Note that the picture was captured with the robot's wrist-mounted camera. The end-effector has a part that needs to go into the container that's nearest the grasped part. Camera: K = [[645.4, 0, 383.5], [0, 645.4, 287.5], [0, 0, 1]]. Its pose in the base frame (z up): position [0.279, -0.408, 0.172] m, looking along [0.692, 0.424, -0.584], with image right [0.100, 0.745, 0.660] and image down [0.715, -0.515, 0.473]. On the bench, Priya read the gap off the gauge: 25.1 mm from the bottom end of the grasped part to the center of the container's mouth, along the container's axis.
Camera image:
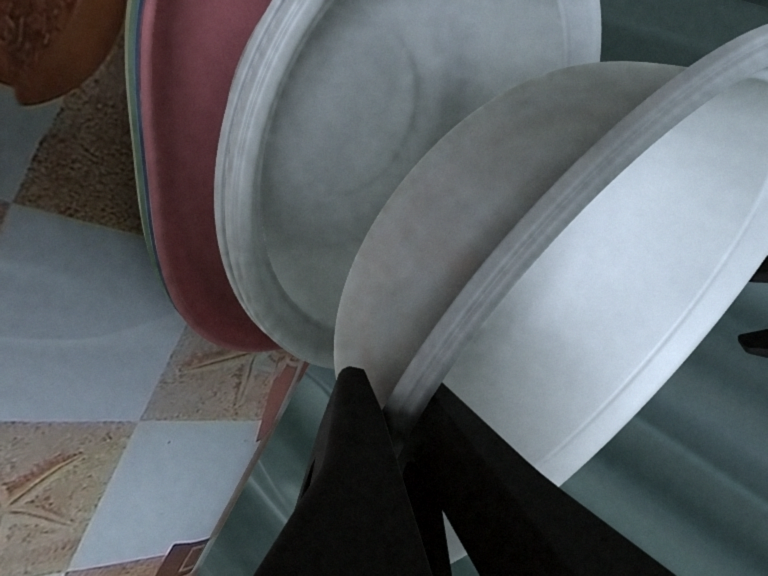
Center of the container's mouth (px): (451,162)
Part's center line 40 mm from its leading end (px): (601,344)
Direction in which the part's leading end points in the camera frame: [-0.61, -0.59, 0.52]
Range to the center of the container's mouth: 18.3 cm
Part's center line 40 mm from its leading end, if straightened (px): (614,321)
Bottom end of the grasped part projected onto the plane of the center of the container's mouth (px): (403,199)

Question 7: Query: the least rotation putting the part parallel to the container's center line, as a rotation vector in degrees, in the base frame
[-4, -7, 0]

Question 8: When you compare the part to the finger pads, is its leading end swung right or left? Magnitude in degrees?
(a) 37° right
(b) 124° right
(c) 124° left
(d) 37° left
d

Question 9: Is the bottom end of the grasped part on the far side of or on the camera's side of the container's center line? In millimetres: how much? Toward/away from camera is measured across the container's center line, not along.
Camera's side, 11.4 mm

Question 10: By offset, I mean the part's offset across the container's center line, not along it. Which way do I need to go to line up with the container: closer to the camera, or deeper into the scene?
Deeper into the scene.

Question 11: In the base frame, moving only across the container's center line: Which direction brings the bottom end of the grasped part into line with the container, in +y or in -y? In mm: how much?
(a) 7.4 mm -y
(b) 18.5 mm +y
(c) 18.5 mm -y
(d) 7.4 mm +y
b

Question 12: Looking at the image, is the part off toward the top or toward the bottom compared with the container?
It's off toward the bottom of the image.

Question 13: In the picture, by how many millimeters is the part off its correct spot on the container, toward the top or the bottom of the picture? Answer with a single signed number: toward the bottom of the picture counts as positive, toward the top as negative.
+14.7 mm

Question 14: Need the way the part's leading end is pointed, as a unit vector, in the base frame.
[-0.13, 0.07, -0.99]

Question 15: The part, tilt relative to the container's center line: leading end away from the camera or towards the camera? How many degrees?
Towards, 3°

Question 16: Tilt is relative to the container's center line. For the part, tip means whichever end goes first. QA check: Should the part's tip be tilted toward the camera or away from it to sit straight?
The tip should be tilted 3° away from the camera.

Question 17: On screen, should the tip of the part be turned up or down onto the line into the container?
down

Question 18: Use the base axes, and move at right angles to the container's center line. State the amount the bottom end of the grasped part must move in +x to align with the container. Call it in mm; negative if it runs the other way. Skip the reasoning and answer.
-2.1
